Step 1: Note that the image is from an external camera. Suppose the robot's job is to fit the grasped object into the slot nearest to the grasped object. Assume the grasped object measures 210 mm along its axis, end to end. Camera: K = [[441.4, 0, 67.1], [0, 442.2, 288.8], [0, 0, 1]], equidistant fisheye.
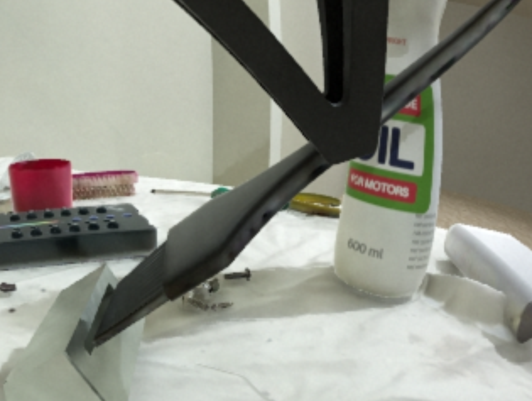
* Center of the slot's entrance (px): (101, 314)
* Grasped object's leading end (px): (106, 312)
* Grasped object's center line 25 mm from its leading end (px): (165, 269)
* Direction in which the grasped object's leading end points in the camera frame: [-0.68, 0.54, 0.49]
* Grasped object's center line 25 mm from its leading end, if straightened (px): (171, 275)
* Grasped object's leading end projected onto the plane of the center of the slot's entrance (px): (101, 314)
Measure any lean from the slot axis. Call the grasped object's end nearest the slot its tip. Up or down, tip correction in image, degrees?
Up 5°
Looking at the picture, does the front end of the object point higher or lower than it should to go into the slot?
lower
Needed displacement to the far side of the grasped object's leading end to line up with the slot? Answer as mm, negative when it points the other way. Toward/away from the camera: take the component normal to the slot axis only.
0
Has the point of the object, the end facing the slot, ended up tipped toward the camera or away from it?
Away from it
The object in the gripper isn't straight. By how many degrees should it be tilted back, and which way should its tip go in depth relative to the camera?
4°, tip toward the camera
